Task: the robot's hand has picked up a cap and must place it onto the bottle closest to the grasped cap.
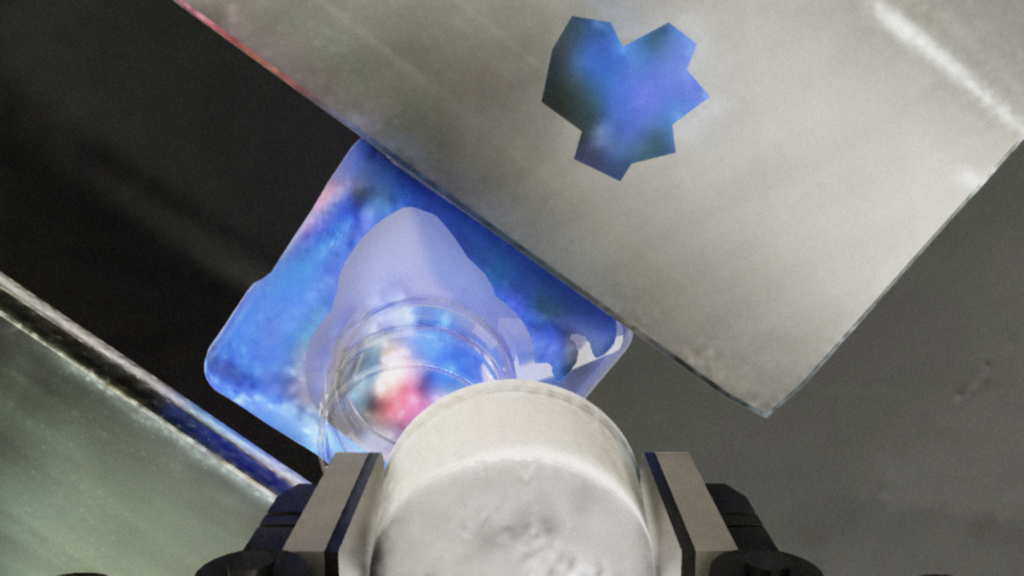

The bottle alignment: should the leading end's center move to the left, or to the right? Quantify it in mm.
left, 16.8 mm
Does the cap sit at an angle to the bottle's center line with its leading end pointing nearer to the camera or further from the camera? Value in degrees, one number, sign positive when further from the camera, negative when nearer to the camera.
-3
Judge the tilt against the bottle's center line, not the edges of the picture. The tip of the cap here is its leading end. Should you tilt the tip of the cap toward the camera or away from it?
away
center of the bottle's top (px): (413, 448)
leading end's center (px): (511, 498)
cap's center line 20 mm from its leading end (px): (512, 572)
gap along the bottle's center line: 19.5 mm
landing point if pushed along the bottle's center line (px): (510, 446)
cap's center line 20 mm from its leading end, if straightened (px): (513, 566)
